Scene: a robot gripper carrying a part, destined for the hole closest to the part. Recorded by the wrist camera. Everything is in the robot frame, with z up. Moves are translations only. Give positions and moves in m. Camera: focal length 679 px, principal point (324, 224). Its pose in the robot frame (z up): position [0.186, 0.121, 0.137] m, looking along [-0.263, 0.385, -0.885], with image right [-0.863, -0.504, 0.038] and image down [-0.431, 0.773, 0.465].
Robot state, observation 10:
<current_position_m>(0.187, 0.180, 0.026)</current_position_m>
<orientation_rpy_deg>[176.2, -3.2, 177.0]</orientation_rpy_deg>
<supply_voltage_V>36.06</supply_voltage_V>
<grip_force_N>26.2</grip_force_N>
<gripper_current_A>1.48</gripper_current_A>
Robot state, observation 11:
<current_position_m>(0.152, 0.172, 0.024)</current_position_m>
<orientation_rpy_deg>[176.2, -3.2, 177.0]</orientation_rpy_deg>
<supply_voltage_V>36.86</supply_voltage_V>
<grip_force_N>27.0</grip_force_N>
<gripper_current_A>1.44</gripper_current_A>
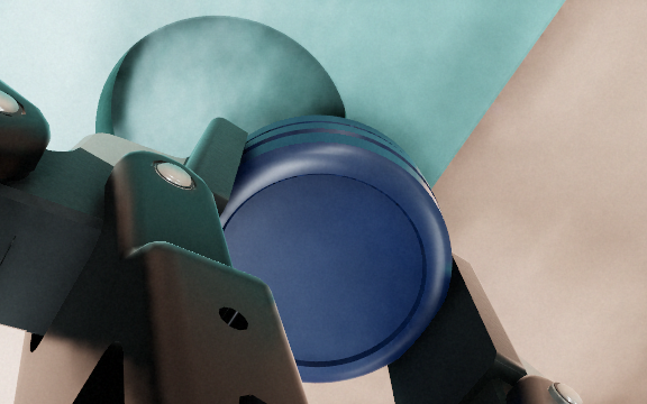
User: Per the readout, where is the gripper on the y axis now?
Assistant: 0.172 m

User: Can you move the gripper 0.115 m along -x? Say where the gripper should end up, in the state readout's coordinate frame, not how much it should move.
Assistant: (0.037, 0.172, 0.024)

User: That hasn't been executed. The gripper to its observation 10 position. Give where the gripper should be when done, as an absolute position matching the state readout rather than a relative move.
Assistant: (0.187, 0.180, 0.026)

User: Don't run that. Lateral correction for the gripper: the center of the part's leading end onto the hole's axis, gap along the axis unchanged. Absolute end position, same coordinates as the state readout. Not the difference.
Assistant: (0.175, 0.167, 0.024)
